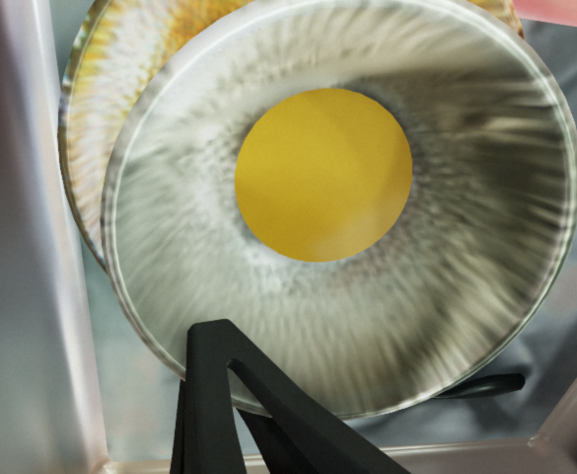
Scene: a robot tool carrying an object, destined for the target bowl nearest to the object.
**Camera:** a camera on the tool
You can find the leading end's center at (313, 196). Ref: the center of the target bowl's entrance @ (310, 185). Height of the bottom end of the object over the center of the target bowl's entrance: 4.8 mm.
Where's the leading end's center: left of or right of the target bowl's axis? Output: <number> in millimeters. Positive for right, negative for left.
0.3
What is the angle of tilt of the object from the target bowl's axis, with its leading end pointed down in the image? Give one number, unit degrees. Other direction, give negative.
4.2
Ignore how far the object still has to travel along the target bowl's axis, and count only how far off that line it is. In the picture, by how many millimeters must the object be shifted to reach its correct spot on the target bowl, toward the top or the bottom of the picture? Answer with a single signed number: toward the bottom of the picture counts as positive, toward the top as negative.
-2.4 mm
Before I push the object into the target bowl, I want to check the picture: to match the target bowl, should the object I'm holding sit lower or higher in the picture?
higher
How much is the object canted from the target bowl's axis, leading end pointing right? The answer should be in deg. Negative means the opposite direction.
6.3
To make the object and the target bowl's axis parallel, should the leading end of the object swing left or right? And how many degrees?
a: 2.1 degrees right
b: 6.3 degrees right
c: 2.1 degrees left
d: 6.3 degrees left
d
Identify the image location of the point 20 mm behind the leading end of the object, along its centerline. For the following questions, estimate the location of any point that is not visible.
(322, 216)
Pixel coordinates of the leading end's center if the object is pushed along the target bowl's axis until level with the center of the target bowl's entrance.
(310, 191)
